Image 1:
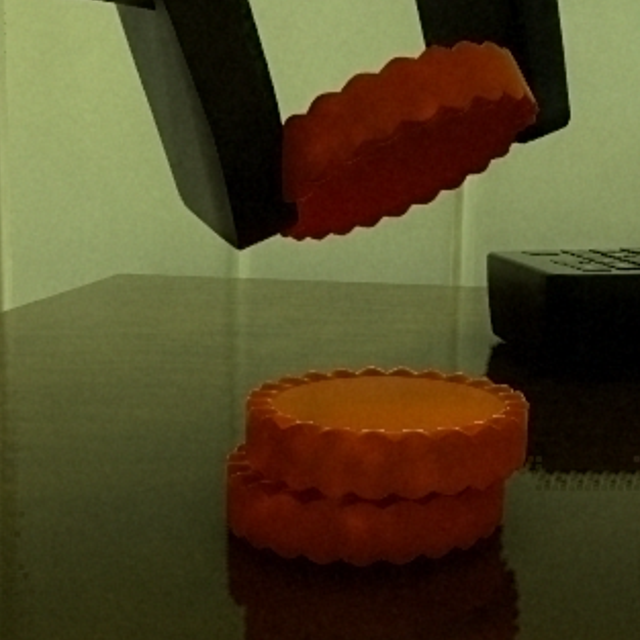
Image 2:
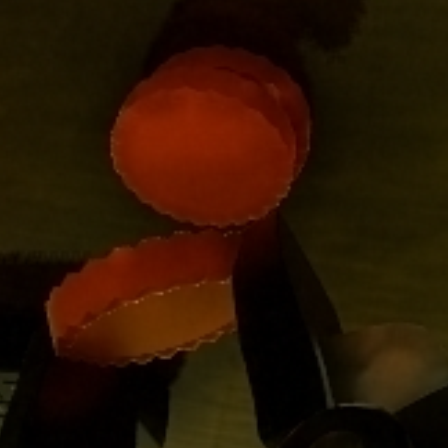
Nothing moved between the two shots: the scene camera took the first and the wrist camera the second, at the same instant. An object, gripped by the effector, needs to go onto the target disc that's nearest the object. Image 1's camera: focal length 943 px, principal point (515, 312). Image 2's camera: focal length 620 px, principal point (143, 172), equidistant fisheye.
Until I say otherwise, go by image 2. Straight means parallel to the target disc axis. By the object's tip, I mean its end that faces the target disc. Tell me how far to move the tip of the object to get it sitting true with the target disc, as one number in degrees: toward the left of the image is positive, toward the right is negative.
-31°
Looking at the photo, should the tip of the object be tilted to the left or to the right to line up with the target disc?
To the right.
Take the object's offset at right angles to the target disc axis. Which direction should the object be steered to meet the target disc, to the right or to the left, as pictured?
It should be steered to the right.
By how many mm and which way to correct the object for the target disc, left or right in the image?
2 mm right
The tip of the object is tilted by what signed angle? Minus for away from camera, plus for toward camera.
+8°
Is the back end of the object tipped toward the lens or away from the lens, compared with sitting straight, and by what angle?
Away from the lens, 8°
